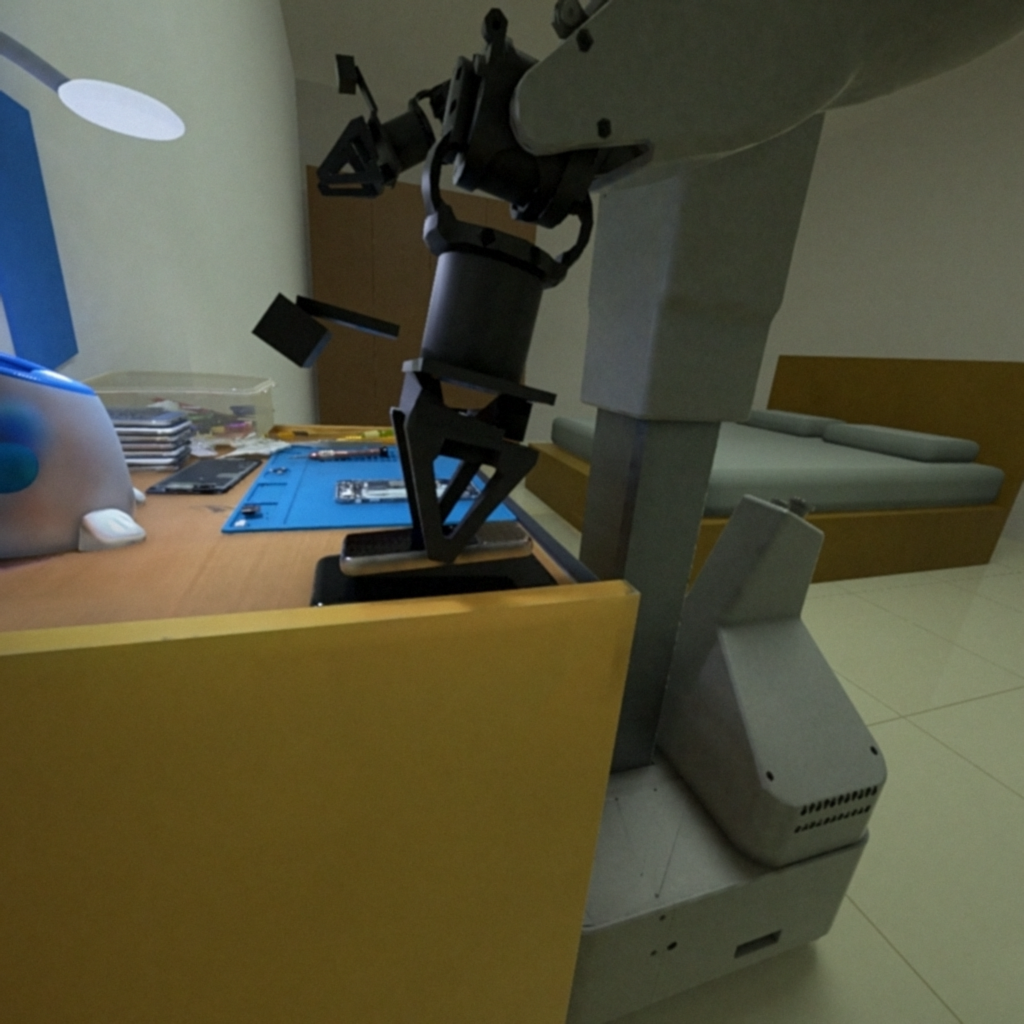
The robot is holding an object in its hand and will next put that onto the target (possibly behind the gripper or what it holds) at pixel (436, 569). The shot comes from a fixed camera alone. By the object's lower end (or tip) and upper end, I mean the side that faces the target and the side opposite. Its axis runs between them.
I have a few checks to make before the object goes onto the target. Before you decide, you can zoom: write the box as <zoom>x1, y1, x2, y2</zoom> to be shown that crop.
<zoom>110, 320, 630, 840</zoom>
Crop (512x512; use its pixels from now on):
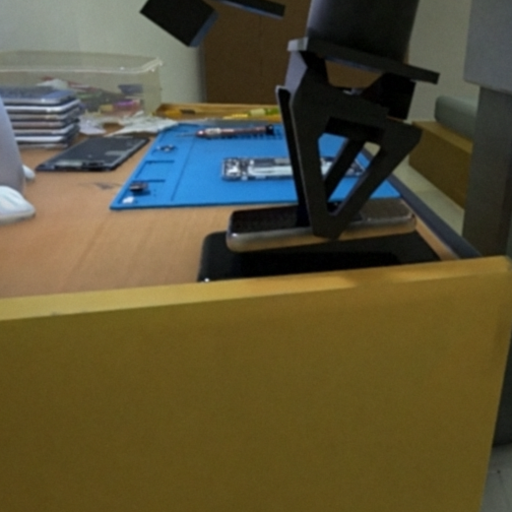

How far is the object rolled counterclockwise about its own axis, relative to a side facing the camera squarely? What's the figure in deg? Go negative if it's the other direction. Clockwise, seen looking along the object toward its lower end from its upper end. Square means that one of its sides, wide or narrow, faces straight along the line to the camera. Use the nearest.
+7

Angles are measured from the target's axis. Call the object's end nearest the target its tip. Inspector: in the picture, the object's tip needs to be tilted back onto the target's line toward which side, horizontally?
Left

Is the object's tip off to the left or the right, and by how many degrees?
The right, 4°

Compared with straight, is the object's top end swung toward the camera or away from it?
The top end is swung away from the camera.

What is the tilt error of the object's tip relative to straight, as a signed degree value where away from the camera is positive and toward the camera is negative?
-2°

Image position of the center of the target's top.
(321, 245)

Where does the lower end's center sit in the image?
(323, 229)

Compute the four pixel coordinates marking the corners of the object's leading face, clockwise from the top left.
(232, 226), (397, 210), (418, 233), (229, 254)

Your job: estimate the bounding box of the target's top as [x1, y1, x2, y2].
[196, 219, 446, 283]

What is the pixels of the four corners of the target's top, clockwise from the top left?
(204, 230), (409, 219), (446, 261), (196, 283)

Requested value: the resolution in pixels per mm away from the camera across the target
0.7

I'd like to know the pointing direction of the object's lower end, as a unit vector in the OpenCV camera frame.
[0.00, 0.96, 0.29]

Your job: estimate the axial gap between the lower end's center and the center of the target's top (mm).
12.9 mm

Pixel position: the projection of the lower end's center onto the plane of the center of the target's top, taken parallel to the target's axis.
(323, 248)

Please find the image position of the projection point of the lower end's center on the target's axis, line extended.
(322, 226)
